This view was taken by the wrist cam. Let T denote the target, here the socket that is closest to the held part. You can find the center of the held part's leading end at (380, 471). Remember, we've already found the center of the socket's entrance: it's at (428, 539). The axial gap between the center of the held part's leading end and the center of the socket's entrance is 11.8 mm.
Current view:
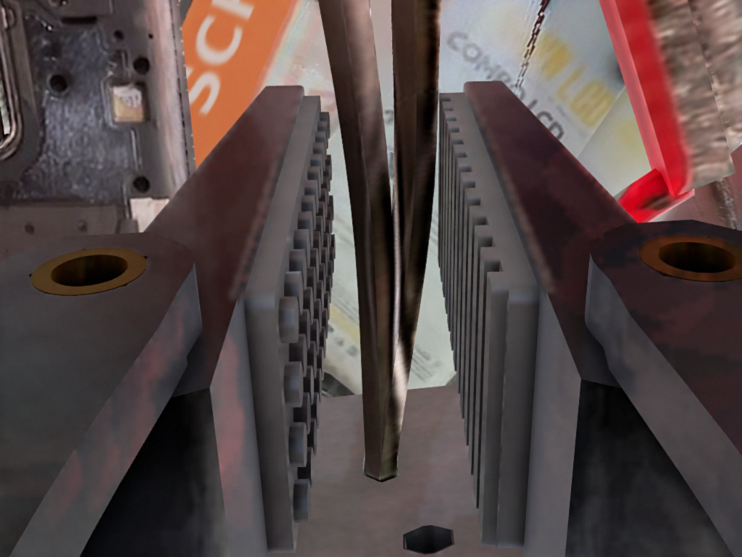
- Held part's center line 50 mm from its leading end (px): (387, 136)
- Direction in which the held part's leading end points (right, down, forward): [-0.01, 0.89, 0.45]
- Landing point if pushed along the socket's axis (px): (389, 541)
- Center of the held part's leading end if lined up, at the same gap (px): (420, 468)
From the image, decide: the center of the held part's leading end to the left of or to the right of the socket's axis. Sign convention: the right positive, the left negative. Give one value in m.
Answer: -0.006
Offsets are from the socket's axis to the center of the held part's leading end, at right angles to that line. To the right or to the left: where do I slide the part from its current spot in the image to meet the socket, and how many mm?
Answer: To the right, 6 mm
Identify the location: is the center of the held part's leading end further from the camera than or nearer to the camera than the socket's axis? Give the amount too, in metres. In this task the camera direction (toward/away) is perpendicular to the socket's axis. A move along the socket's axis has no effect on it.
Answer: Further, 0.001 m
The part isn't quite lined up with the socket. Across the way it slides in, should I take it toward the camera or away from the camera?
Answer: toward
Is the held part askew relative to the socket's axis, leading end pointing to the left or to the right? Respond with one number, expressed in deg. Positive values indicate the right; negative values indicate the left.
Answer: -7
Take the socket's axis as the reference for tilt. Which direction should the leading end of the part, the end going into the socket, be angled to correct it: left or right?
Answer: right
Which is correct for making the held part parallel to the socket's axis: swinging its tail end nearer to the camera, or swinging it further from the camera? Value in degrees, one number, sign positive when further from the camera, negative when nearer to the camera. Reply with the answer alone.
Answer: 10
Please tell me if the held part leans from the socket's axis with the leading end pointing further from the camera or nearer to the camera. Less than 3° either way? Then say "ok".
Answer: Further
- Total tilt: 12°
